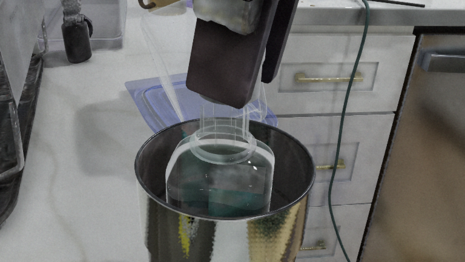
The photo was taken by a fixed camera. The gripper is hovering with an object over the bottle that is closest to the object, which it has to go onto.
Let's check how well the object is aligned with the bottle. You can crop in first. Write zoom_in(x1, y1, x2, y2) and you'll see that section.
zoom_in(160, 40, 260, 140)
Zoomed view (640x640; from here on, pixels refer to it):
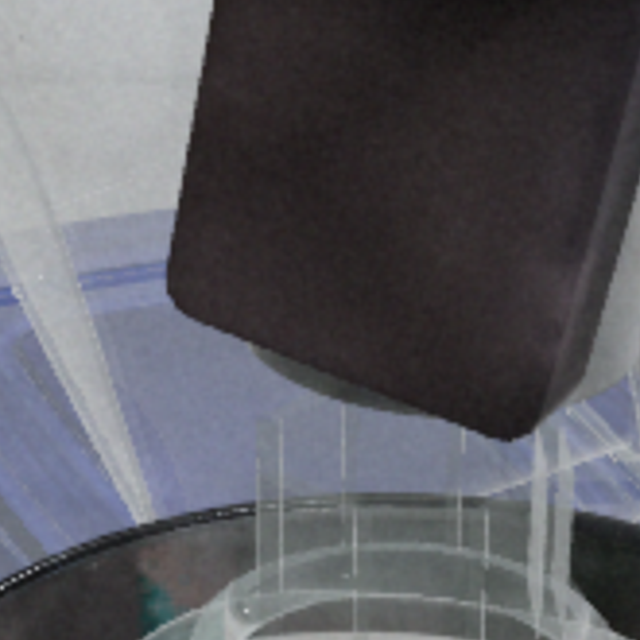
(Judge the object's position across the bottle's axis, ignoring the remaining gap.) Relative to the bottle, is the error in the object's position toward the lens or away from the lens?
Away from the lens
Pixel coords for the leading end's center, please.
(439, 333)
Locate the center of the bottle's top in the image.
(413, 444)
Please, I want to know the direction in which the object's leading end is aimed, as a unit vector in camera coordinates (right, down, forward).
[-0.07, 0.87, 0.49]
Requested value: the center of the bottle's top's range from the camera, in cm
14.6 cm
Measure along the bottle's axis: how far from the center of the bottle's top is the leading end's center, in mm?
2 mm
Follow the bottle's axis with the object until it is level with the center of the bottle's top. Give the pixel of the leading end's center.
(438, 359)
